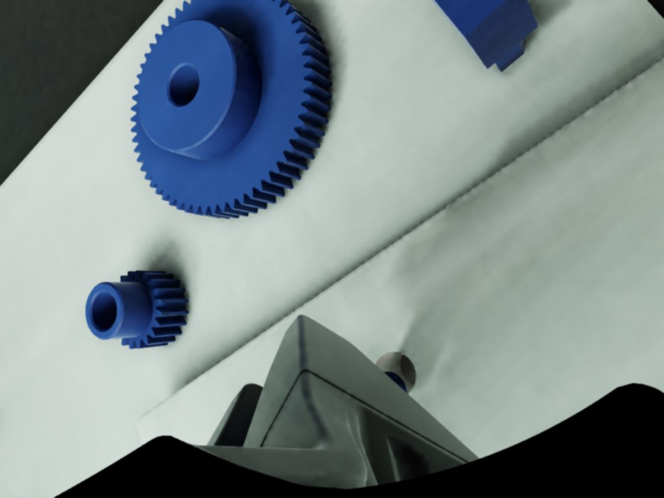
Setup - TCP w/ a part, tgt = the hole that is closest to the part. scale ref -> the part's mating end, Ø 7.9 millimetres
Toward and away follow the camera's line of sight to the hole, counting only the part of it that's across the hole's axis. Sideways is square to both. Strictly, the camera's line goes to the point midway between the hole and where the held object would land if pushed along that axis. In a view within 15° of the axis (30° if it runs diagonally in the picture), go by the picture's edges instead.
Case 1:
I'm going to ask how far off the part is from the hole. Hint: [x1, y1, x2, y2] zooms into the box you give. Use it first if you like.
[330, 340, 460, 470]
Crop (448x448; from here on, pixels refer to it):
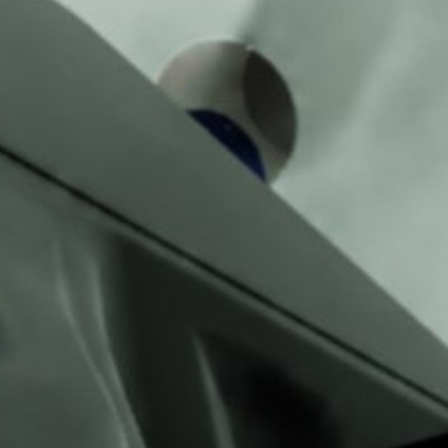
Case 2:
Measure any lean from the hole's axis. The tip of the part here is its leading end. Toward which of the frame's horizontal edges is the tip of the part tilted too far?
Toward the bottom edge
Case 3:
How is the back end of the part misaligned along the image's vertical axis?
Tilted up
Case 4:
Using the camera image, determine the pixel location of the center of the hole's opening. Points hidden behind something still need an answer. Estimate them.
(222, 118)
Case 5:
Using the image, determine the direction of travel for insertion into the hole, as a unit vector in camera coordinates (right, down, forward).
[0.49, 0.06, 0.87]
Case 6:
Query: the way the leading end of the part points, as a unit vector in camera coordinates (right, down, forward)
[0.58, 0.16, 0.80]
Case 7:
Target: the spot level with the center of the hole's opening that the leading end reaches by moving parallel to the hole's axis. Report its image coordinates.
(240, 166)
